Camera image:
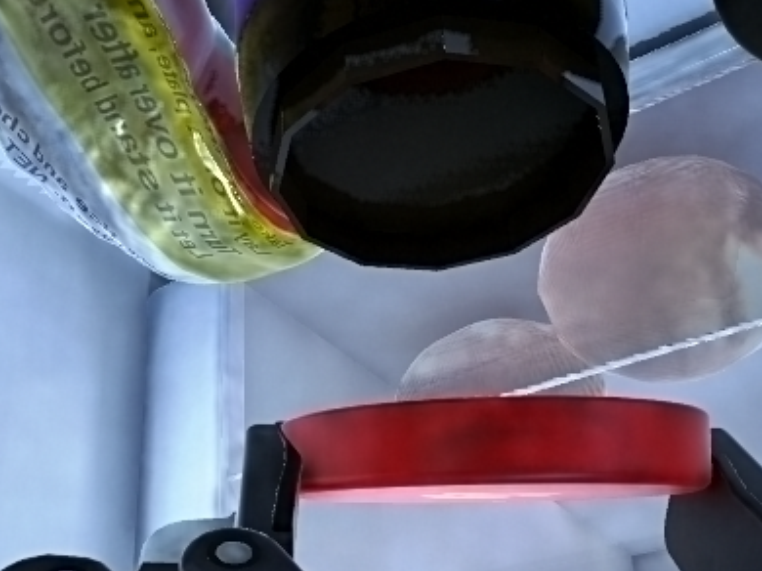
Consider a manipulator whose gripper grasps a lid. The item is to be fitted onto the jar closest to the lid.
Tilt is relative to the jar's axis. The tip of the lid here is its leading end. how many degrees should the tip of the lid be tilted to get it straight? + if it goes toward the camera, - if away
-18°
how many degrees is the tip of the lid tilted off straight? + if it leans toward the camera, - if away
+18°
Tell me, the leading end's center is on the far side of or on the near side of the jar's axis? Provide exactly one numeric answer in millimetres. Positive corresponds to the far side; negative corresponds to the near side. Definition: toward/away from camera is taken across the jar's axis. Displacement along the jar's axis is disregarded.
+5
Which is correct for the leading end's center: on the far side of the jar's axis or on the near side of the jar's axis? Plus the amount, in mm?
5 mm to the far side
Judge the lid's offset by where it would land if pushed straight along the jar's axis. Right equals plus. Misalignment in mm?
3 mm
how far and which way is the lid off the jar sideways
3 mm right
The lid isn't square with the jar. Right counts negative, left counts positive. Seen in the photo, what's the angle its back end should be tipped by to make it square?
-4°
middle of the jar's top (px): [440, 177]
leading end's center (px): [487, 423]
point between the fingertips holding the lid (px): [473, 471]
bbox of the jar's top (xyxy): [273, 54, 613, 269]
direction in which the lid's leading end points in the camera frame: [-0.01, -0.99, 0.13]
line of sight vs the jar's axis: 53°
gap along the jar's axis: 44 mm
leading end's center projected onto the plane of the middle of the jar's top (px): [460, 193]
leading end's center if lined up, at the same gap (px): [465, 412]
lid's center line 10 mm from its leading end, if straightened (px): [494, 484]
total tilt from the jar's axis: 18°
